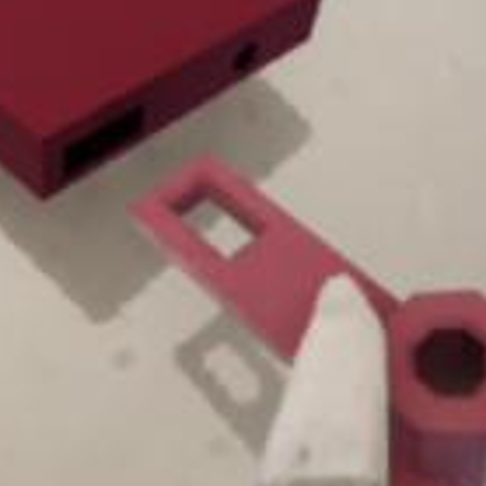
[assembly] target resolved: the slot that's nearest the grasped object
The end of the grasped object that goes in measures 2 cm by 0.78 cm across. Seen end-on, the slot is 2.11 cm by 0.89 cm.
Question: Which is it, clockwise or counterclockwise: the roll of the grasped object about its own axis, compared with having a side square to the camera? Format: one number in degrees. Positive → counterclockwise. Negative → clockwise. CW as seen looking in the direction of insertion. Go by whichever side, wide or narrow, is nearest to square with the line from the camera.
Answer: -19
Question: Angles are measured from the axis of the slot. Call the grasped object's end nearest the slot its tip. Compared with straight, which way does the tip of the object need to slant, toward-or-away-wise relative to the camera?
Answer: Toward the camera
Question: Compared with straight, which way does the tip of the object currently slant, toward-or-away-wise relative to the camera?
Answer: Away from the camera
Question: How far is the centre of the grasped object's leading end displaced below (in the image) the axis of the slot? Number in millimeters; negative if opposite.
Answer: -0.9
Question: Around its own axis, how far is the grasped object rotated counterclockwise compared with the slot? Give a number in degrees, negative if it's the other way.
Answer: 14
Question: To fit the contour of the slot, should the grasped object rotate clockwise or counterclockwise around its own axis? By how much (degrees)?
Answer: Clockwise, 14°
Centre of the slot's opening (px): (105, 139)
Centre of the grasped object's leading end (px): (172, 189)
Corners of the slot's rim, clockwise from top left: (63, 148), (144, 102), (142, 131), (64, 178)
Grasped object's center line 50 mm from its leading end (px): (349, 339)
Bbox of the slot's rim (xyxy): [63, 102, 144, 178]
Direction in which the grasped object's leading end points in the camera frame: [-0.71, -0.55, 0.45]
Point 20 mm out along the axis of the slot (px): (175, 198)
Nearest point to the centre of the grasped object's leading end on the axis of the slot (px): (169, 193)
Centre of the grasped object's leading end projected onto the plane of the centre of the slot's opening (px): (107, 135)
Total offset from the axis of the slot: 1.0 mm
